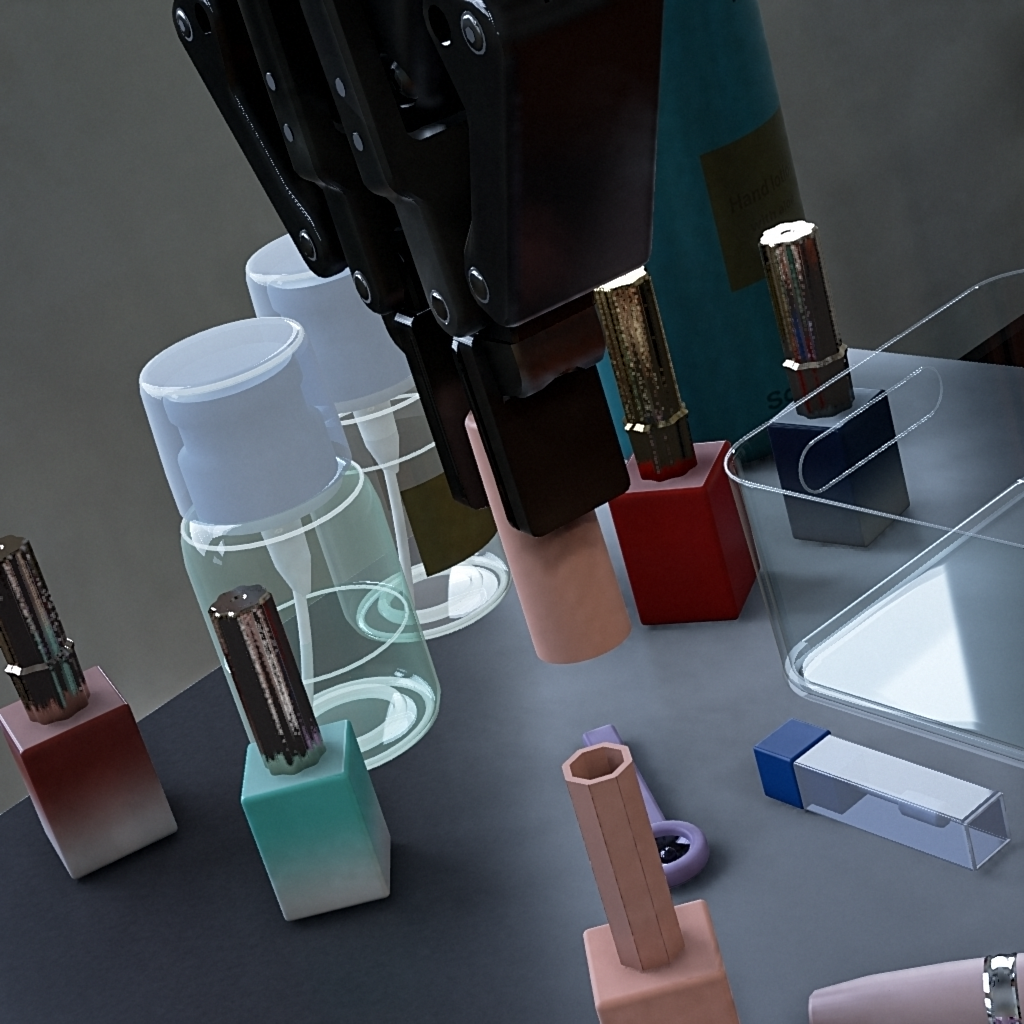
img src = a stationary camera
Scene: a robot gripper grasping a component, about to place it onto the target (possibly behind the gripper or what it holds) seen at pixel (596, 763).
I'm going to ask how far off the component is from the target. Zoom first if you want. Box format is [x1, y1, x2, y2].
[490, 470, 870, 850]
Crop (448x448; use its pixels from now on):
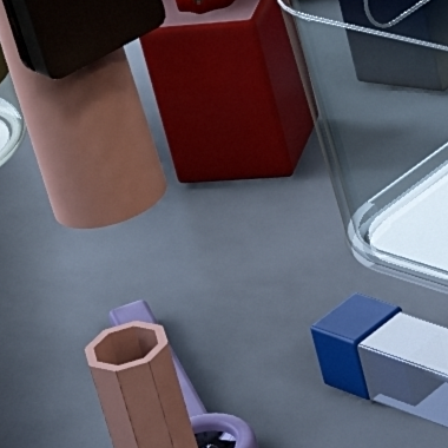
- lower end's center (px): [110, 199]
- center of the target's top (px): [125, 345]
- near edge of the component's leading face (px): [117, 223]
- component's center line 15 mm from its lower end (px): [83, 113]
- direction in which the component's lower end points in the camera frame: [0.28, 0.89, 0.37]
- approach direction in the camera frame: [0.26, 0.87, 0.42]
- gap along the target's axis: 25.1 mm
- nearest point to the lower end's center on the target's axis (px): [86, 210]
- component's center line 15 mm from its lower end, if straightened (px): [86, 115]
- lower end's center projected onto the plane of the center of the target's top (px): [149, 333]
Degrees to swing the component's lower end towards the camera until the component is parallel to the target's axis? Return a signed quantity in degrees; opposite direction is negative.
-3
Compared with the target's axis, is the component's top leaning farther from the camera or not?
yes
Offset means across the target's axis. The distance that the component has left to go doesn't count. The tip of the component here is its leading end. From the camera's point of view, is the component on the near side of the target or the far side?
The far side.
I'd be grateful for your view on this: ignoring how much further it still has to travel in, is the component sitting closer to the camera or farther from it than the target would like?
farther
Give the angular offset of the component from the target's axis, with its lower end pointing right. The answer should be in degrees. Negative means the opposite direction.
1
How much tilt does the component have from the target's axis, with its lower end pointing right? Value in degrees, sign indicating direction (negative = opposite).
1
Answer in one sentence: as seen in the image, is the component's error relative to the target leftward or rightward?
Its error is rightward.
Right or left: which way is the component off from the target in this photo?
It's off to the right.
